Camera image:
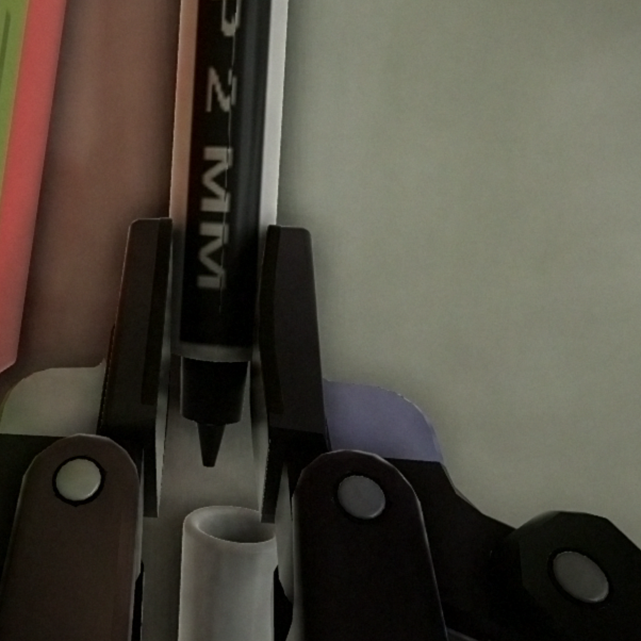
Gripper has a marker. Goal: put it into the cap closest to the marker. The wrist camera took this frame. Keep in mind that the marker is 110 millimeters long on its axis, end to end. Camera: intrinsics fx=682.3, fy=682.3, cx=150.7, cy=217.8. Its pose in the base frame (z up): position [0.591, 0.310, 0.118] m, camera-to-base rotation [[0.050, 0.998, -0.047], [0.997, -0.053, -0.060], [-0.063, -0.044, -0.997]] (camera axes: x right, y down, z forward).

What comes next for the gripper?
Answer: Tilt the marker's rear end 2 deg farther from the camera, pivoting on its leading end. Move the marker 4.9 mm right and 1.4 mm closer to the camera. Then slide it straight in.

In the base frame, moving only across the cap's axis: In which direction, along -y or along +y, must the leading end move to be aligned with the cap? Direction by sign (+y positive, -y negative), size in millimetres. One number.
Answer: 4.8

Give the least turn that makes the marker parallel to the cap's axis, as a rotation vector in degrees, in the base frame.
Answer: [0, -2, -1]

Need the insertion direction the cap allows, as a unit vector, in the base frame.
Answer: [0.99, -0.12, 0.00]

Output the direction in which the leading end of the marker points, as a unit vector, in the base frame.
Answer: [0.99, -0.11, -0.04]

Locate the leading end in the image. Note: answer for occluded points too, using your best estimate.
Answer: (208, 465)

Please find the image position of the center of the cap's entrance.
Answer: (236, 524)

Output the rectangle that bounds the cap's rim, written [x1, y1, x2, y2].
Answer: [197, 508, 275, 541]

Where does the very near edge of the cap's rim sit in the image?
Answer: (236, 540)

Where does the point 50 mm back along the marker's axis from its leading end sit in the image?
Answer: (225, 153)

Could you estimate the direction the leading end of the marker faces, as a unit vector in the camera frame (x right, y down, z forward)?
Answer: [-0.05, 1.00, 0.00]

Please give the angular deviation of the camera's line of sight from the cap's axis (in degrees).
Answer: 69 deg

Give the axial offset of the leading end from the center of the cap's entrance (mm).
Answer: 8.2 mm

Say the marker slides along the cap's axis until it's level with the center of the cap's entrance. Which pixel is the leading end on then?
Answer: (205, 516)

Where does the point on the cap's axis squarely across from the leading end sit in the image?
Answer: (239, 471)
